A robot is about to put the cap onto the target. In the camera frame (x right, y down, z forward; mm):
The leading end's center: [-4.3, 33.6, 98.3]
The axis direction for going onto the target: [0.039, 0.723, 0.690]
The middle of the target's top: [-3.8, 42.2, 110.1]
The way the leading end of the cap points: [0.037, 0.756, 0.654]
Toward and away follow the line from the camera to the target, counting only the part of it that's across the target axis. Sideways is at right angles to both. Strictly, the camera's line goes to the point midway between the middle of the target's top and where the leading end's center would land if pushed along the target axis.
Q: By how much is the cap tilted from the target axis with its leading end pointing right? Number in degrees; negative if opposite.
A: -1

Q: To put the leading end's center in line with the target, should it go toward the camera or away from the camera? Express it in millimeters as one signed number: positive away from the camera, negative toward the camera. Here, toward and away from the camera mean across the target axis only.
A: 3

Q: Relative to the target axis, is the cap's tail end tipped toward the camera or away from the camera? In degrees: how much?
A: 3° away
